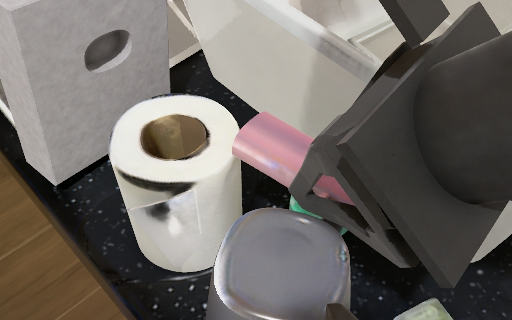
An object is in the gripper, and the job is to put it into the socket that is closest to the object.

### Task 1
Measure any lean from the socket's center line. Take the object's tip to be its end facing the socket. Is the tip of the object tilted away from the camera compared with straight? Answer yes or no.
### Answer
no

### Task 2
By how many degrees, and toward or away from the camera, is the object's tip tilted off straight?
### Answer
3.4 degrees, toward the camera.

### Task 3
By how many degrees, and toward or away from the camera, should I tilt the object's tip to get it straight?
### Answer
3.4 degrees, away from the camera.

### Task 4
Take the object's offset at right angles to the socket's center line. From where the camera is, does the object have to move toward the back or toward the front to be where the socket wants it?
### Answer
back

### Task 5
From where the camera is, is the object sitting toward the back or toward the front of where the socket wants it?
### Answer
front

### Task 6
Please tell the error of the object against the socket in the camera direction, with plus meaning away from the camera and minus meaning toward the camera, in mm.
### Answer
-2.9 mm

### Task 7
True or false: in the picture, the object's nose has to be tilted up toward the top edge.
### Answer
True

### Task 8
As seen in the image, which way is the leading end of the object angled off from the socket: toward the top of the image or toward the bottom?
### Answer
bottom

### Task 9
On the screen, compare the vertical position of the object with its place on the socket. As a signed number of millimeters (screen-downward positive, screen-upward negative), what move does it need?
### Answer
+3.9 mm
